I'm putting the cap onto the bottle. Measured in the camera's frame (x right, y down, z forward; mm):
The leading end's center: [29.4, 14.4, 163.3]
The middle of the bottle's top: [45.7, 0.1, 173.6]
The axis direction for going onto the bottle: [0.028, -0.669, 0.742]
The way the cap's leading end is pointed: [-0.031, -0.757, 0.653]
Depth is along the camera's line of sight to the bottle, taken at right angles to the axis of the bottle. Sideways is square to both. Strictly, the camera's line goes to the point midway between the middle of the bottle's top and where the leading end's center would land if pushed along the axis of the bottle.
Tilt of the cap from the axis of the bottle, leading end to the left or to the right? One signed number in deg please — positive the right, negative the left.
-1
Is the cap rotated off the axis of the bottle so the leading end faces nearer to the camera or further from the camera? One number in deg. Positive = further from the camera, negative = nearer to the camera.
-8
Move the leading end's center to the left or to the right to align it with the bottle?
right
